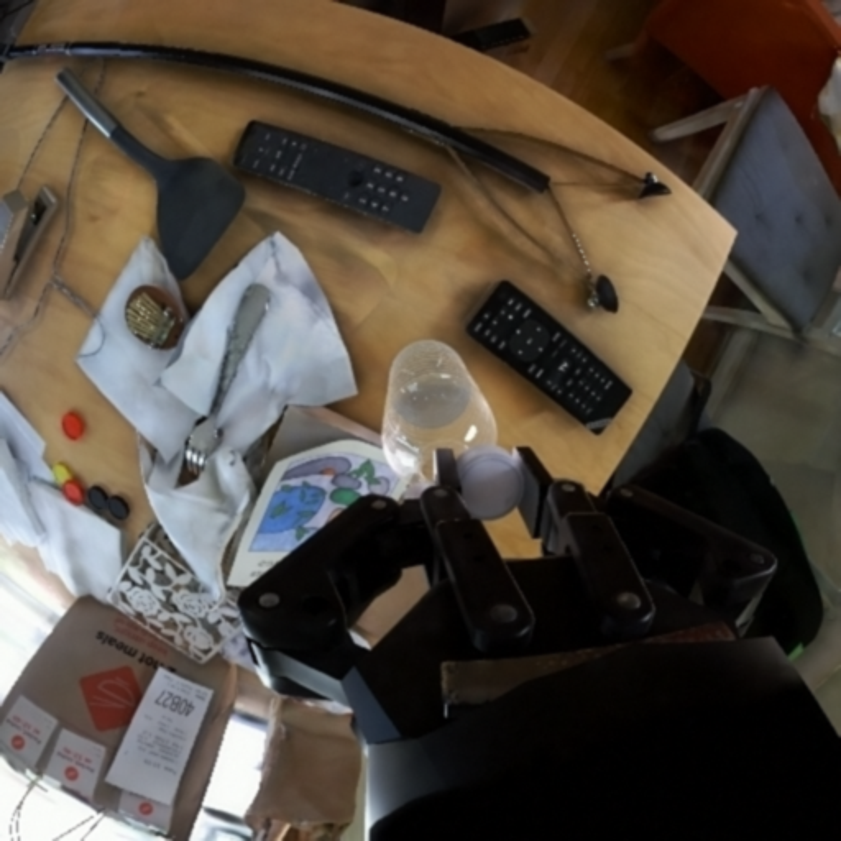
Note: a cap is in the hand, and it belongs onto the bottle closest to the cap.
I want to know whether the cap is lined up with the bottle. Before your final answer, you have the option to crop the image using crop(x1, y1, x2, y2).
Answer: crop(400, 330, 590, 520)
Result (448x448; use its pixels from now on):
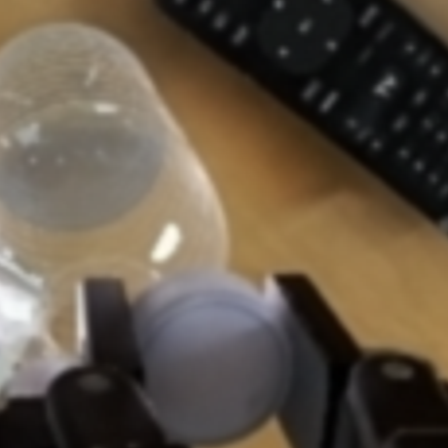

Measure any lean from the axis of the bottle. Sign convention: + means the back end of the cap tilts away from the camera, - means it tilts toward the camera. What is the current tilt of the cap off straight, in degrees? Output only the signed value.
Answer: -8

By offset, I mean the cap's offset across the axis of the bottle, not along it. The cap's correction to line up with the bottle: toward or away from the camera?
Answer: Away

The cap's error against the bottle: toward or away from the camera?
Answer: Toward
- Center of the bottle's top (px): (105, 322)
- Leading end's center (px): (197, 349)
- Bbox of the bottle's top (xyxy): [34, 257, 175, 383]
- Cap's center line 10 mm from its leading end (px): (208, 370)
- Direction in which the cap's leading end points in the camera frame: [-0.03, -0.20, 0.98]
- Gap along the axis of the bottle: 2.8 cm
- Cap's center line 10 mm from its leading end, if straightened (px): (208, 378)
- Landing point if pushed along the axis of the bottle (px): (173, 283)
